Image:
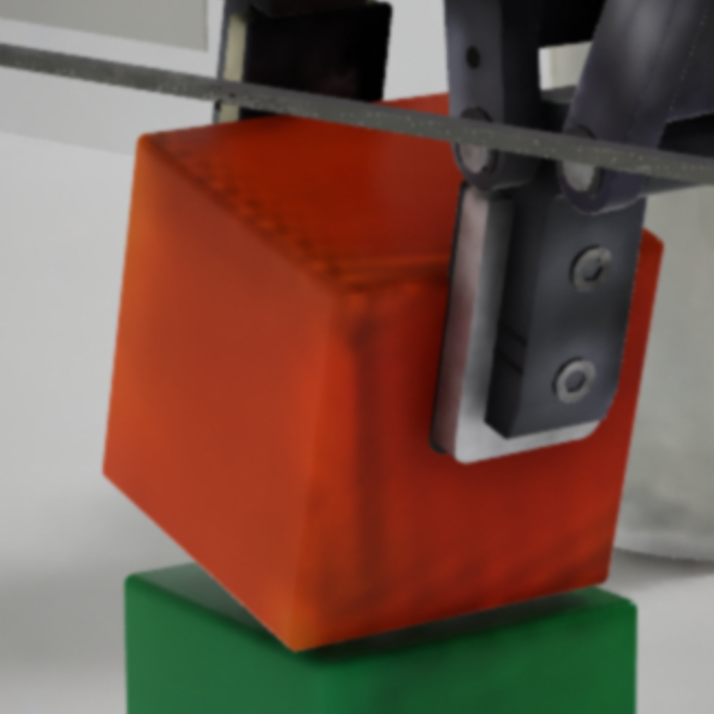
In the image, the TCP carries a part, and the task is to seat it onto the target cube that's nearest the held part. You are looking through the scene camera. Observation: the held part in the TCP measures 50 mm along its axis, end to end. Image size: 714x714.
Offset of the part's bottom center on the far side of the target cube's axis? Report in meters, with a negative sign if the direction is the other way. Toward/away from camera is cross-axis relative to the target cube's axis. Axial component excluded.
0.0008
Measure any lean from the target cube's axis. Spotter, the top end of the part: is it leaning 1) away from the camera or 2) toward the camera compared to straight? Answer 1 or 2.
2
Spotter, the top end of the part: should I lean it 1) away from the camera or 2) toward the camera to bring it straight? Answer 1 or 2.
1
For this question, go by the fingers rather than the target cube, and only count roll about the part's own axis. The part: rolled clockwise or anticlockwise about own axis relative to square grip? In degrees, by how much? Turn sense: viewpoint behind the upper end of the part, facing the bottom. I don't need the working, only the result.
0°
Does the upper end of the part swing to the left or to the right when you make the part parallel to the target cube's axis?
left
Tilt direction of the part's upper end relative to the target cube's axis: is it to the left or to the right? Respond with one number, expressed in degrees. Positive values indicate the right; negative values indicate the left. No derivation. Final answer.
7
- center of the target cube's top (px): (377, 586)
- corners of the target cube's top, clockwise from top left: (117, 572), (421, 514), (644, 599), (328, 666)
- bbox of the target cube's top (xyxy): [117, 514, 644, 666]
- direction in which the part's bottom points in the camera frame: [-0.13, 0.89, 0.44]
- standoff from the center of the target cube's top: 0.0074 m
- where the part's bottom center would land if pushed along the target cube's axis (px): (352, 584)
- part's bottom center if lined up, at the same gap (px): (377, 532)
